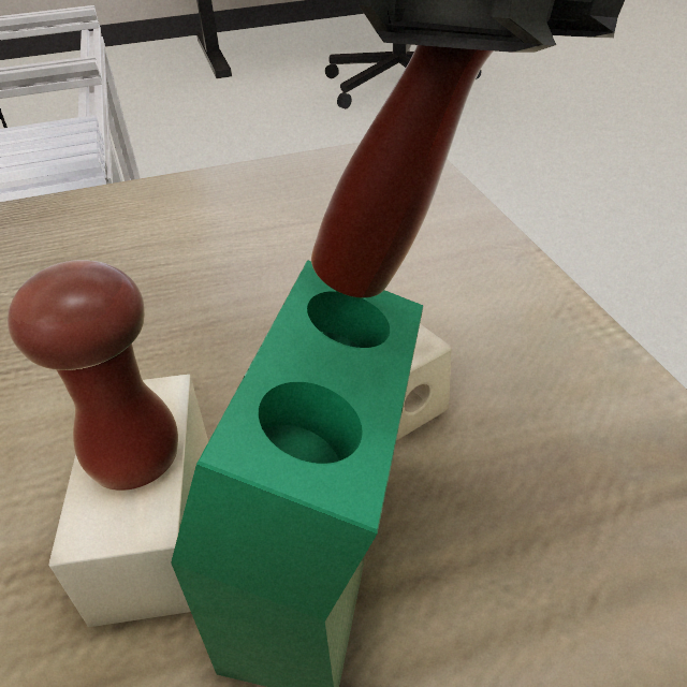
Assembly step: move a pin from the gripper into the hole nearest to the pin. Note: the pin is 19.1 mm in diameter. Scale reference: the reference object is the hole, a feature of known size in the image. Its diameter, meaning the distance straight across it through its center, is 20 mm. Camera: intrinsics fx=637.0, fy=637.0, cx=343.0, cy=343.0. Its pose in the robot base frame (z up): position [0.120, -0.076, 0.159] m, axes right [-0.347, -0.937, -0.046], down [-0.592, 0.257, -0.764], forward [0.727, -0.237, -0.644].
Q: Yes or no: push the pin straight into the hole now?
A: No. Swing the pin's back end 3.5 deg left and 6.1 deg farther from the camera, pivoting on its leading end. Shift the pin 3.9 mm right. Then slide it straight in.
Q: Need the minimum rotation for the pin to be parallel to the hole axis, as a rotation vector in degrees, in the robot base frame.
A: [0, 7, 2]
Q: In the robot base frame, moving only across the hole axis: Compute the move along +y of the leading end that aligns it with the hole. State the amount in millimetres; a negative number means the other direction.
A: -2.9
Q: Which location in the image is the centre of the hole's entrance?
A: [349, 318]
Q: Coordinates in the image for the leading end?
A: [348, 270]
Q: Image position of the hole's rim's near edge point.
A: [339, 343]
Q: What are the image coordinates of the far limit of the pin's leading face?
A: [358, 248]
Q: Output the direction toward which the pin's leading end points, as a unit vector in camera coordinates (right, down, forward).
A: [-0.33, 0.65, 0.68]
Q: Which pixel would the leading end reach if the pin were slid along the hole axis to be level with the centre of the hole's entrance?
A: [333, 311]
